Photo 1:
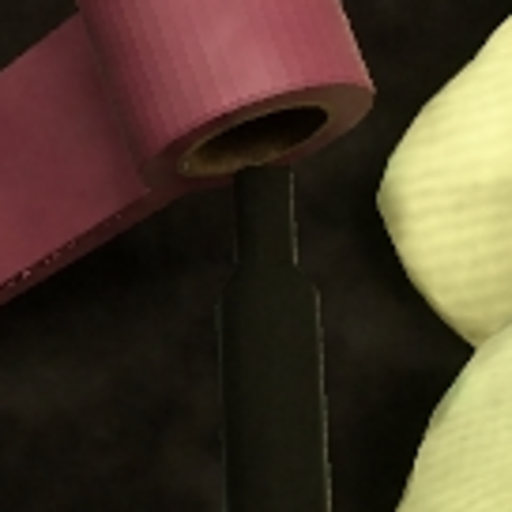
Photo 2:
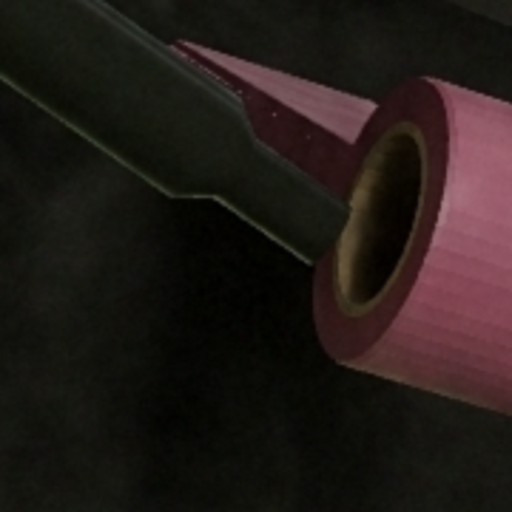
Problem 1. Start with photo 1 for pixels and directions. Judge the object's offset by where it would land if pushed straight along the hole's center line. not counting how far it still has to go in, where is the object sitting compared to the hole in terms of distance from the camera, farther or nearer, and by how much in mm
farther, 4.0 mm
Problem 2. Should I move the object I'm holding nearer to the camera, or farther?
I should move it nearer.
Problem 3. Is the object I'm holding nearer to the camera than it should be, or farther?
It's farther than it should be.
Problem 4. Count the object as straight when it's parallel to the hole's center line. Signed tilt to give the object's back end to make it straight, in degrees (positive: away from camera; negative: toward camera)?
+9°
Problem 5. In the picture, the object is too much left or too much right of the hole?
Too much left
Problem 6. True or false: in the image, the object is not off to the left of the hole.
False
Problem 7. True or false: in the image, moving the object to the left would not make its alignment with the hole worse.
False
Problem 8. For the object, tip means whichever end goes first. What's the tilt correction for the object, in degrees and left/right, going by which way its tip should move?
16° left
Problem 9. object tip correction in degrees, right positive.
-16
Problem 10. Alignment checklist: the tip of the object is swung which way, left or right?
right
